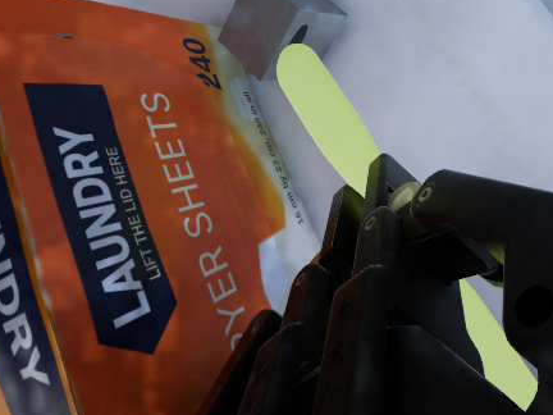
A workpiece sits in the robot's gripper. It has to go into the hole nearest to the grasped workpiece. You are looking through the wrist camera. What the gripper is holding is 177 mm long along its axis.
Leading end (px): (284, 49)
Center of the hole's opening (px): (293, 47)
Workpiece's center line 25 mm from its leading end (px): (315, 96)
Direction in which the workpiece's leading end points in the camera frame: [-0.52, -0.80, 0.31]
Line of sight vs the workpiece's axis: 61°
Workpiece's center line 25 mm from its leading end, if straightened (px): (325, 87)
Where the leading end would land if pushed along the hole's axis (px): (281, 47)
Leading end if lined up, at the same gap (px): (295, 49)

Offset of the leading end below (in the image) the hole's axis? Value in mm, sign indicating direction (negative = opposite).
3.3

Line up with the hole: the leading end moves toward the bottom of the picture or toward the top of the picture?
Up

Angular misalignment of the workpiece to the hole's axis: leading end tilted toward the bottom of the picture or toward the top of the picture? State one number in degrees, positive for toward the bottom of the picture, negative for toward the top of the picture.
-13

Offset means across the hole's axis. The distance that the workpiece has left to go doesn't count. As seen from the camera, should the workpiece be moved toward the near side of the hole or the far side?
far

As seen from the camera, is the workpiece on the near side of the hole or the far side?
near
